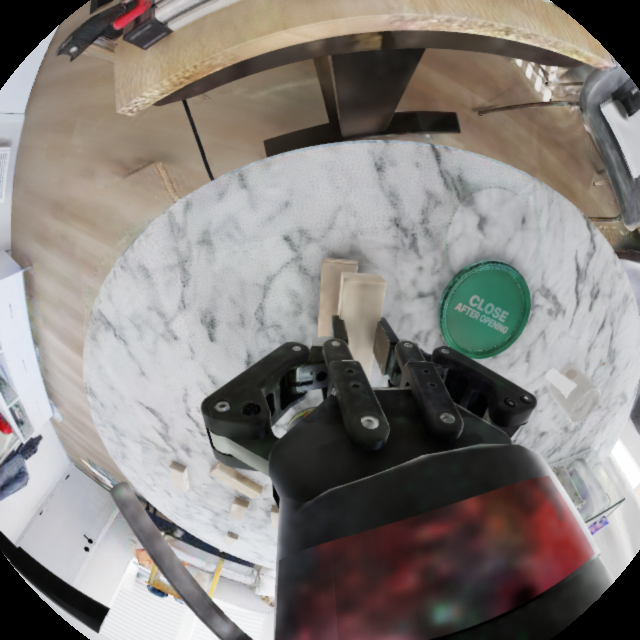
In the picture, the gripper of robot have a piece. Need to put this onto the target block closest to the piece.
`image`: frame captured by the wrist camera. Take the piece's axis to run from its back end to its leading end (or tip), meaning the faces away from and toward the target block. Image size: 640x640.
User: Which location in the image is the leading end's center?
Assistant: (354, 327)
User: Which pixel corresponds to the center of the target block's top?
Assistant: (335, 313)
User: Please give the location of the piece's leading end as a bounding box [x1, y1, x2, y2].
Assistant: [331, 271, 381, 373]
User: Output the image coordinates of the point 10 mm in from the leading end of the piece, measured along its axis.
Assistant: (356, 334)
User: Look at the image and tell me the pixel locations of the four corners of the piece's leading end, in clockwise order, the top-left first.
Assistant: (341, 271), (381, 274), (365, 373), (331, 372)
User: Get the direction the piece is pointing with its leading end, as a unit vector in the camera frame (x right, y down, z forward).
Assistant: [-0.02, -0.44, 0.90]
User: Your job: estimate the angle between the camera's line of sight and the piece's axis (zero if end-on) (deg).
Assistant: 29 degrees
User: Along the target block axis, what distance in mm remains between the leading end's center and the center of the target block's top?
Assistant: 19 mm
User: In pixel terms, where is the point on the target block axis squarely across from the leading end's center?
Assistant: (334, 324)
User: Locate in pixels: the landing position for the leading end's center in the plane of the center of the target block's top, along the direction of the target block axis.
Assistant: (354, 316)
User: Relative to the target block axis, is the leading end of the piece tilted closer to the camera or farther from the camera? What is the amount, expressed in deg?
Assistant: Closer, 2 degrees
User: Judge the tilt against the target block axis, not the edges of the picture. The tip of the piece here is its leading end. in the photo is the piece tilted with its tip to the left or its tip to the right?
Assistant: left
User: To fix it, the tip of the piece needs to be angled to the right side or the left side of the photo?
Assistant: It needs to be angled to the right side.
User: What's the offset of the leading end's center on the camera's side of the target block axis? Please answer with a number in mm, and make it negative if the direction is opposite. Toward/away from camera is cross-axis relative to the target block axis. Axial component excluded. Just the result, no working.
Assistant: -1
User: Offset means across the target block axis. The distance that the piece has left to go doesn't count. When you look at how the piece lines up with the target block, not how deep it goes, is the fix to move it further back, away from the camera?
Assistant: No
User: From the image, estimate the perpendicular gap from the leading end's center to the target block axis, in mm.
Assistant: 14 mm
